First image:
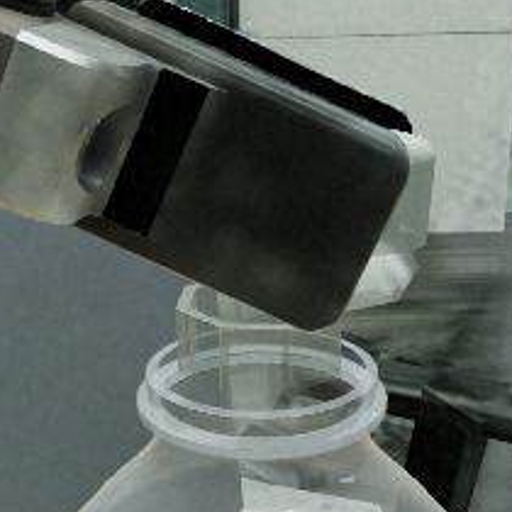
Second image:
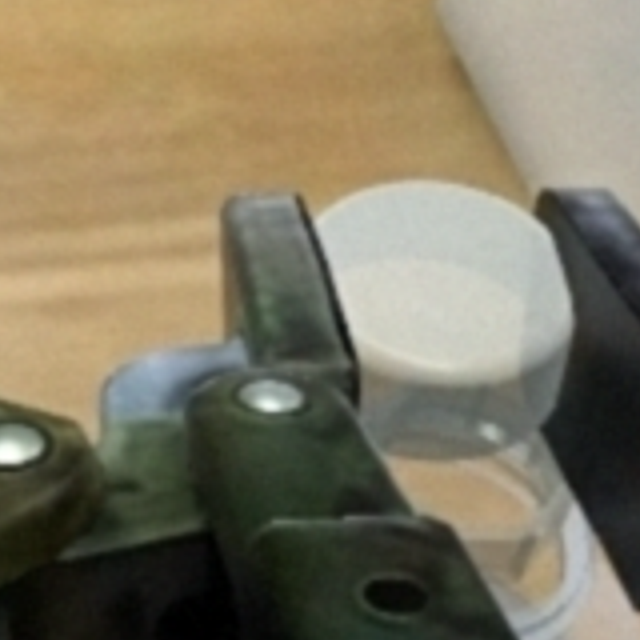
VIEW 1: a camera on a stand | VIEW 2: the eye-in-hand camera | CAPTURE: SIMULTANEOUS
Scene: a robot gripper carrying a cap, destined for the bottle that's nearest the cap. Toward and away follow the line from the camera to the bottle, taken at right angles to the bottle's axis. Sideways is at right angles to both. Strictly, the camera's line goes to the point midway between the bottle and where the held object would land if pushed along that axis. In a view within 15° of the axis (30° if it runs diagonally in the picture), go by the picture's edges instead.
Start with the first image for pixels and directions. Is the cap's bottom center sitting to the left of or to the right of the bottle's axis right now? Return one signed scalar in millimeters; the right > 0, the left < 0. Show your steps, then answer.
Bottom at [317, 231], bottle at [260, 298]
Gap along the axis ≈ 6.8 mm
Pushed straight on, it lands at [316, 286]
Its miss has a component of 55.5 px to the right
Scale that way ≈ 8.5 px/mm
Offset = 55.5 / 8.5 = 6.5 mm
Answer: 6.5
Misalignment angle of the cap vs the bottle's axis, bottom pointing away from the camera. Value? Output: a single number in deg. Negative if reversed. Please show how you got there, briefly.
If it were straight, the cap would be seen about 74° from end-on
It's seen about 79° from end-on
Its rear end leans 79 - 74 = 5° further from the camera, so its bottom points nearer to the camera
Answer: -5
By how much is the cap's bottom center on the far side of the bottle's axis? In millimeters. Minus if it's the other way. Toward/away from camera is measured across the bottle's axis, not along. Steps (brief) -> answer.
The first image: bottom at [317, 231], bottle at [260, 298]
The second image: bottom at [421, 355], bottle at [472, 452]
Let g be the gap along the axis, d the offset away from the first image's camera, and s the offset to the right in the first image
s ≈ 6.5 mm
In the first image it looks 7.9 mm out along the axis: 0.94 g + 0.34 d - 0.01 s = 7.9
In the second image it looks -7.4 mm across the axis (right is positive): -0.84 d - 0.54 s = -7.4
Solving: g = 6.8 mm, d = 4.6 mm
Answer: 4.6
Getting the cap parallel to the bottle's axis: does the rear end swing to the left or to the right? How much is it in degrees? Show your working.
Bottom at [317, 231]
10 mm back along its center line: [324, 145]
If it were straight, that would be at [318, 146]
The difference has a component of 6.1 px to the right
At about 8.82 px/mm, that's 6.1 / 8.82 = 0.7 mm
Its rear end leans asin(0.7 / 10) = 4° that way, so its bottom points to the left
Answer: 4° left
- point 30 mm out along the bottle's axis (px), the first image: [259, 31]
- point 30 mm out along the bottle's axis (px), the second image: [559, 233]
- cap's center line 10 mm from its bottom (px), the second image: [434, 278]
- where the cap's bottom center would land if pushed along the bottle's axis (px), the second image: [406, 399]
